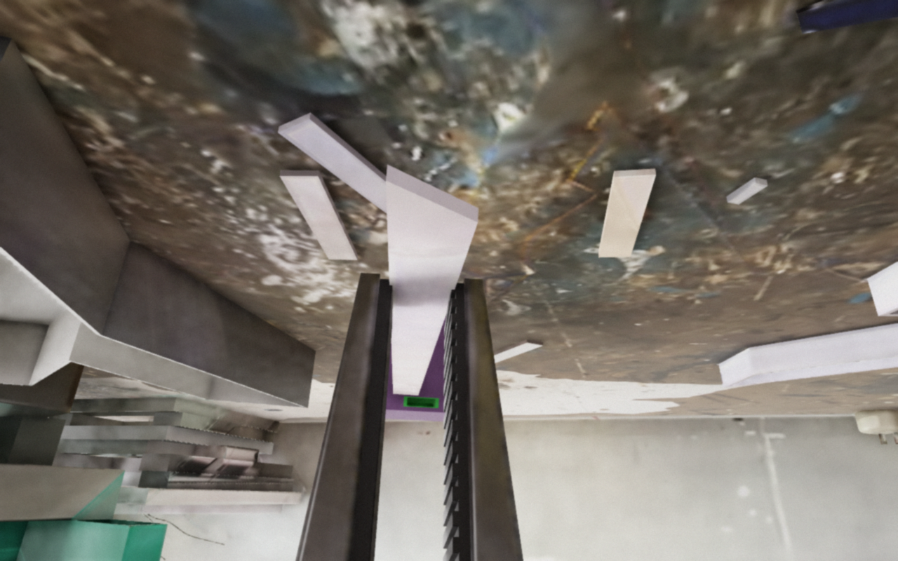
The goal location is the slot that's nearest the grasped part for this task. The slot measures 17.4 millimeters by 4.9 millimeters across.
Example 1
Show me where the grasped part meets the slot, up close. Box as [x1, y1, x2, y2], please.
[360, 330, 480, 450]
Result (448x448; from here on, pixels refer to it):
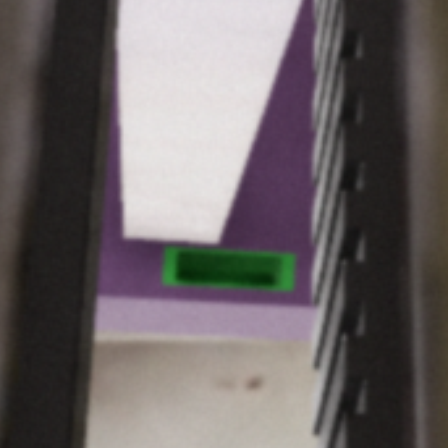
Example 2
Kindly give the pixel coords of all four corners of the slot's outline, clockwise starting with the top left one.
[177, 251], [282, 256], [281, 286], [175, 281]
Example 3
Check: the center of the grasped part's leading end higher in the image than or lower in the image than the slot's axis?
higher
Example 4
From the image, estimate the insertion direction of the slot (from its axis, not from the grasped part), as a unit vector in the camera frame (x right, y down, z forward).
[-0.10, 0.38, 0.92]
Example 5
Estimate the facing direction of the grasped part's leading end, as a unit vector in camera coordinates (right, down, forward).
[-0.10, 0.33, 0.94]
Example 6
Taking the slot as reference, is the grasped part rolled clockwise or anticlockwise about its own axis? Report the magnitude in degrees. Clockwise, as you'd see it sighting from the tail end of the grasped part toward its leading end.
0°
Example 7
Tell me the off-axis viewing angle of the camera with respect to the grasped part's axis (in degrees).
7
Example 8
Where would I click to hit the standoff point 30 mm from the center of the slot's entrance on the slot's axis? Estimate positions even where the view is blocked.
[239, 237]
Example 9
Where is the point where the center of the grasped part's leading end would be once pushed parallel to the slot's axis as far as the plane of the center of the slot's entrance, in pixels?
[171, 237]
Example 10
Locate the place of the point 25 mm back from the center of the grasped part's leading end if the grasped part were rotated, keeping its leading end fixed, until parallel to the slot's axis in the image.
[175, 202]
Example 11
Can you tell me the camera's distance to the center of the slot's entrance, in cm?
32.5 cm
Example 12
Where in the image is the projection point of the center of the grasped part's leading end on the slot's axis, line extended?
[230, 263]
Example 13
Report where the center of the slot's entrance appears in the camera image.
[229, 268]
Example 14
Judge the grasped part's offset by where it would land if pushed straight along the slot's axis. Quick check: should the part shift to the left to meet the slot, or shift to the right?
It should shift to the right.
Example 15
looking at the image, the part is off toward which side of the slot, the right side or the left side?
the left side
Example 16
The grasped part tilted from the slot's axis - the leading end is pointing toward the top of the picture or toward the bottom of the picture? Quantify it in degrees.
3° up
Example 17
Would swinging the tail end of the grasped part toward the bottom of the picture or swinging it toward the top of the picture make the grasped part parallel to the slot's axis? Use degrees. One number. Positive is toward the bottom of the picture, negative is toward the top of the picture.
-3
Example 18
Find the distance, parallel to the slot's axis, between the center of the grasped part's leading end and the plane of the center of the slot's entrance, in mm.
Unclear when looking along the axis: probably 0 to 33 mm. A look from the side would settle it.
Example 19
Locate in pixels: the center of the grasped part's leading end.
[171, 231]
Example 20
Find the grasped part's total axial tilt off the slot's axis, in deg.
3
